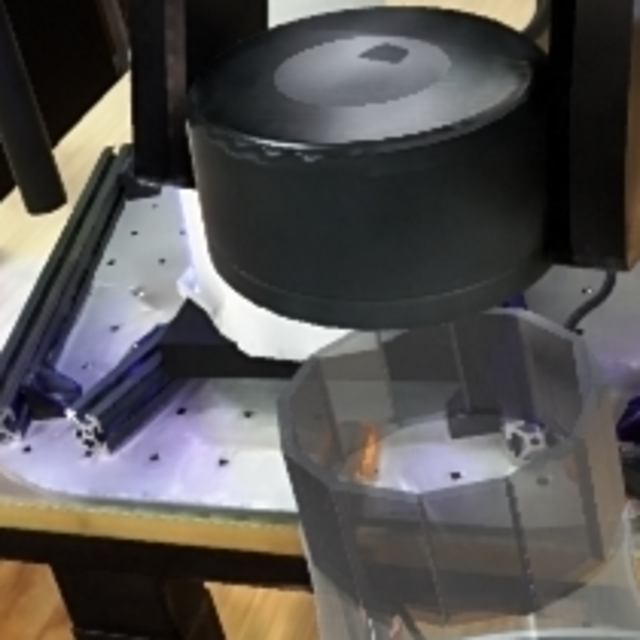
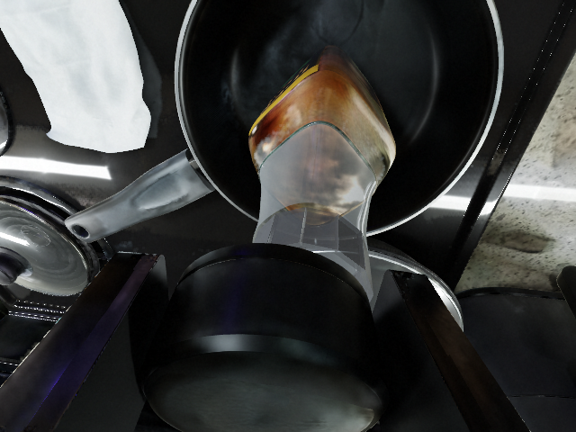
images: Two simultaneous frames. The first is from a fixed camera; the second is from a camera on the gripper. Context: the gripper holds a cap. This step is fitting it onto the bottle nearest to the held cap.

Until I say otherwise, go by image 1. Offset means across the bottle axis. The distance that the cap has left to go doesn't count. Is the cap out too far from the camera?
Yes
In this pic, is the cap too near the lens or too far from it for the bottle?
Too far
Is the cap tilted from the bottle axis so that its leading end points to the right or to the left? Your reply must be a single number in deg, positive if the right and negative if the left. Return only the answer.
-6
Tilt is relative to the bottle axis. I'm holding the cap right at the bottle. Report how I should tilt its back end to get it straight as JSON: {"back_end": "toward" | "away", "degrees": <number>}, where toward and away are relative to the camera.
{"back_end": "away", "degrees": 2}
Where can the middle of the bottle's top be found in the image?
(434, 392)
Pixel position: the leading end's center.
(380, 232)
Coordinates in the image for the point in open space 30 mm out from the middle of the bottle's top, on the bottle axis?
(379, 139)
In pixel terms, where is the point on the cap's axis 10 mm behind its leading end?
(372, 151)
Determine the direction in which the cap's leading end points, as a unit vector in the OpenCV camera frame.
[0.17, 0.88, 0.44]
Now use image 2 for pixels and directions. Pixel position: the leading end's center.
(274, 308)
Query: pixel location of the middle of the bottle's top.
(305, 292)
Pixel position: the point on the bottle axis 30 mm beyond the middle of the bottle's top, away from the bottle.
(290, 421)
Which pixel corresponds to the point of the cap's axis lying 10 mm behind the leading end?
(271, 354)
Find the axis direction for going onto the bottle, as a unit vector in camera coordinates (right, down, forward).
[0.14, -0.58, 0.80]
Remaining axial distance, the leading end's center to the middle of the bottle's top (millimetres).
13.8 mm
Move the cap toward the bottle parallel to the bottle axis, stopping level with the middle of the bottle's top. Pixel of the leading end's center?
(284, 261)
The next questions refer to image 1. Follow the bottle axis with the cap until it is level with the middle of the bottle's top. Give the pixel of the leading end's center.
(403, 336)
